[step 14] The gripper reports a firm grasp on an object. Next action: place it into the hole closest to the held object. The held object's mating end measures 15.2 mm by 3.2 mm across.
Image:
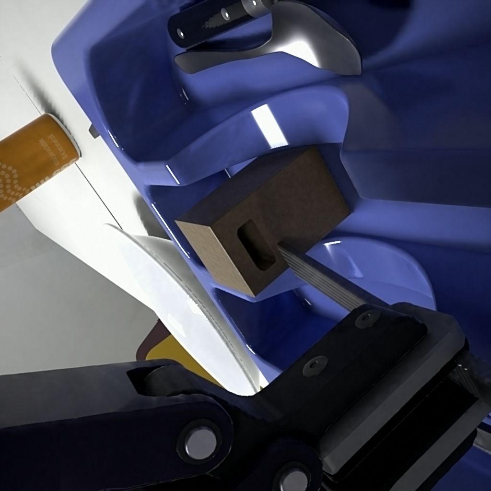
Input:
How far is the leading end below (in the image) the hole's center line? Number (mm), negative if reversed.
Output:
+1.6

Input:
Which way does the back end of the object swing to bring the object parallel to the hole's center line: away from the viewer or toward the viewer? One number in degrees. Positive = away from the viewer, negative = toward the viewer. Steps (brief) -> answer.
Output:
Leading end at (287, 257)
50 mm back along its center line: (341, 291)
If it were straight, that would be at (376, 278)
The difference has a component of 28.2 px toward the viewer
At about 2.66 px/mm, that's 28.2 / 2.66 = 10.6 mm
Its back end leans asin(10.6 / 50) = 12° that way, so its leading end points away from the viewer
Answer: +12

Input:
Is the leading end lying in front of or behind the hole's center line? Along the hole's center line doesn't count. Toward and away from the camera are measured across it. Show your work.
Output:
Leading end at (287, 257), hole at (256, 246)
Gap along the axis ≈ 9.9 mm
Pushed straight in, it lands at (274, 254)
Its miss has a component of 19.3 px away from the viewer
Scale that way ≈ 2.23 px/mm
Offset = 19.3 / 2.23 = 8.7 mm
Answer: Behind

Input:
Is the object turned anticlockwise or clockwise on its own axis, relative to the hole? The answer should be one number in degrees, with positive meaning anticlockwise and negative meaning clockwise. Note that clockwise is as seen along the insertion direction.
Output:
0

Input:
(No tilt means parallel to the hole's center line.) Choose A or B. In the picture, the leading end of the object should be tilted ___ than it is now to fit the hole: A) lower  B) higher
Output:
A

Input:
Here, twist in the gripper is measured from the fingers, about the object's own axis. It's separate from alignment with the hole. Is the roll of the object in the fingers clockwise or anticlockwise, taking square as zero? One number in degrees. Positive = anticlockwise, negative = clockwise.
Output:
-1

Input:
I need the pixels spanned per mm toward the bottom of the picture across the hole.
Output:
2.6

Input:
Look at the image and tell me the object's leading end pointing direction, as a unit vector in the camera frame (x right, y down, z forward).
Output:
[-0.24, -0.18, 0.96]

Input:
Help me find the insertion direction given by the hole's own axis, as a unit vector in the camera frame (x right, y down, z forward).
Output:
[-0.46, -0.10, 0.88]

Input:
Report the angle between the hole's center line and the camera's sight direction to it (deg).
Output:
29

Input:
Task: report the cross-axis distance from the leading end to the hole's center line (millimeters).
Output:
8.8
